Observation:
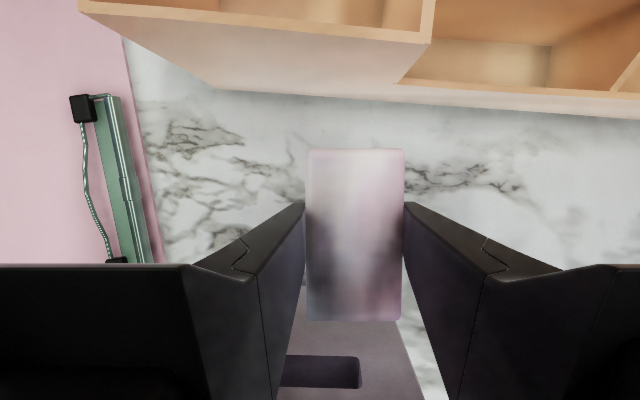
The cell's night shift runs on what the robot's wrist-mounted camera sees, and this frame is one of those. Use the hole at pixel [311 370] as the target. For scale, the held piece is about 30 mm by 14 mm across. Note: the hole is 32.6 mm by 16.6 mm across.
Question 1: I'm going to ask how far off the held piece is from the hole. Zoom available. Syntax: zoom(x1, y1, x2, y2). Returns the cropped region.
zoom(200, 50, 550, 400)
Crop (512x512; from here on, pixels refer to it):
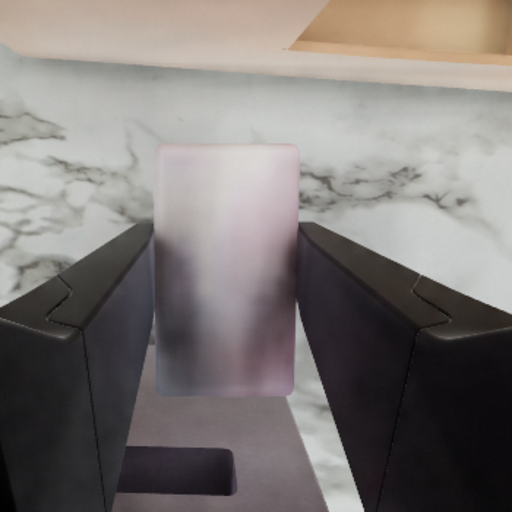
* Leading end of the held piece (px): (222, 385)
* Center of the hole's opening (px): (162, 468)
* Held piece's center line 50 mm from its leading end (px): (224, 163)
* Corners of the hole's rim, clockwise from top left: (98, 445), (232, 448), (238, 496), (83, 491)
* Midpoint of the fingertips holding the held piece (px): (216, 245)
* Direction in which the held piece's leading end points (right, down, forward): [0.00, 0.99, 0.10]
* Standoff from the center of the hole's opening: 1.84 cm
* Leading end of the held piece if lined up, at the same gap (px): (162, 391)
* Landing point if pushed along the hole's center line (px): (221, 460)
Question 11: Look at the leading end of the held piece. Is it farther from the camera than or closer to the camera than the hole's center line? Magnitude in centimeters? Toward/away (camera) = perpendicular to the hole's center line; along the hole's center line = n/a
Farther, 0.36 cm
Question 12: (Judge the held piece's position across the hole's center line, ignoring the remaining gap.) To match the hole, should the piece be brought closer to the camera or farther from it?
Closer
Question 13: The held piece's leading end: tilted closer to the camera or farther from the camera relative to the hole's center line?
Closer
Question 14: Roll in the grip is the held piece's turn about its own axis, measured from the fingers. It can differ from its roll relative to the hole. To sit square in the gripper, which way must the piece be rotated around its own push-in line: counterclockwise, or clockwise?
It must be rotated clockwise, by 3 degrees.
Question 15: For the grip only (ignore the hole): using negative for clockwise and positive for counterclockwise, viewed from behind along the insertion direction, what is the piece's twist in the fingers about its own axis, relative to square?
3°
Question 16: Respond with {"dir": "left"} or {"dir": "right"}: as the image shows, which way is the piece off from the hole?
{"dir": "right"}
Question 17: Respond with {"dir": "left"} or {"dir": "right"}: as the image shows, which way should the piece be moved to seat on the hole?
{"dir": "left"}
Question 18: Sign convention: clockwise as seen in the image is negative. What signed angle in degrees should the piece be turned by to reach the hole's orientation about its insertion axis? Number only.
-2
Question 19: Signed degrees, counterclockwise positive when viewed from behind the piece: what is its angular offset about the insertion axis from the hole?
+2
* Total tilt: 2 degrees
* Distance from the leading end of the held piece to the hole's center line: 1.38 cm
